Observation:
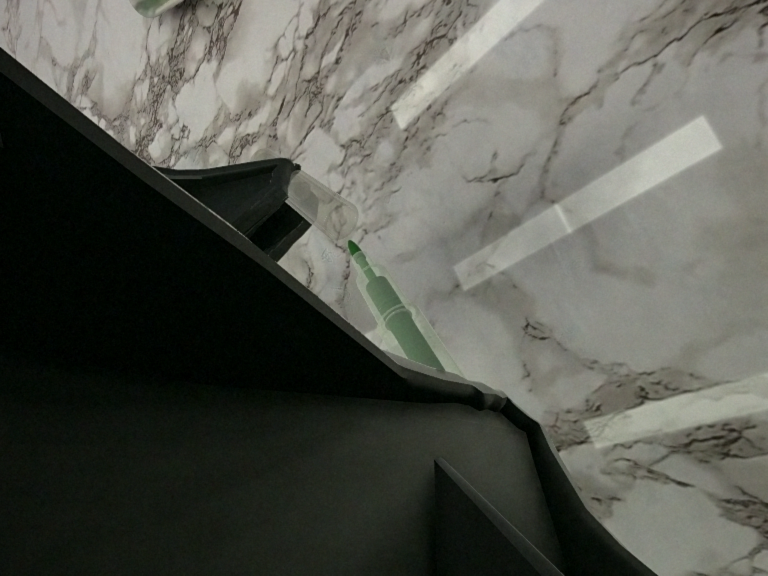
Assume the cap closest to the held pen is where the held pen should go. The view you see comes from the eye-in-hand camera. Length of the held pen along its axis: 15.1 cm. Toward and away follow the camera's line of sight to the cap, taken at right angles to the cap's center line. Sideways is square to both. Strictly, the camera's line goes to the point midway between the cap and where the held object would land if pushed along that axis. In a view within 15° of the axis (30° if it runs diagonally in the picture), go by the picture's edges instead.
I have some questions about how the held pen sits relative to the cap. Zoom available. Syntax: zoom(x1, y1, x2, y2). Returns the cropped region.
zoom(300, 150, 470, 320)
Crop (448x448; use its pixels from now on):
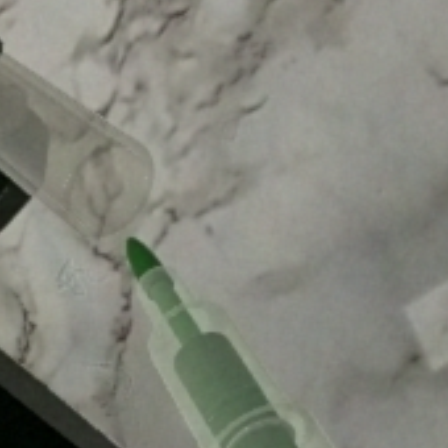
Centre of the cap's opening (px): [109, 189]
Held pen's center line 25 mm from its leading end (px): [249, 430]
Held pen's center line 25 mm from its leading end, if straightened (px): [312, 379]
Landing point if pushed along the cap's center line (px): [79, 200]

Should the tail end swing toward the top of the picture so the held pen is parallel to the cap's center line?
Yes

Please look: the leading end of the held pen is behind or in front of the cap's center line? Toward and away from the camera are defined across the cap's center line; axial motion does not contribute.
In front

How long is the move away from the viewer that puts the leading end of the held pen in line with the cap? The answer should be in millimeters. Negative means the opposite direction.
+2

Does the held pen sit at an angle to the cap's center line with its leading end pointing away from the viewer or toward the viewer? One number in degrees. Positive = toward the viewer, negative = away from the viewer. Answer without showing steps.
-3.7

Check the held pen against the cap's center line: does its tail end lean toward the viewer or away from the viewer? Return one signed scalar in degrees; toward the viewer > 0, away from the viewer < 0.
+3.7

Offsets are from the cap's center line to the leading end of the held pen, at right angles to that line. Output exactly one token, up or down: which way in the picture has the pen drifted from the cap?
down

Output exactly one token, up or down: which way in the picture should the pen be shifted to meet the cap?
up
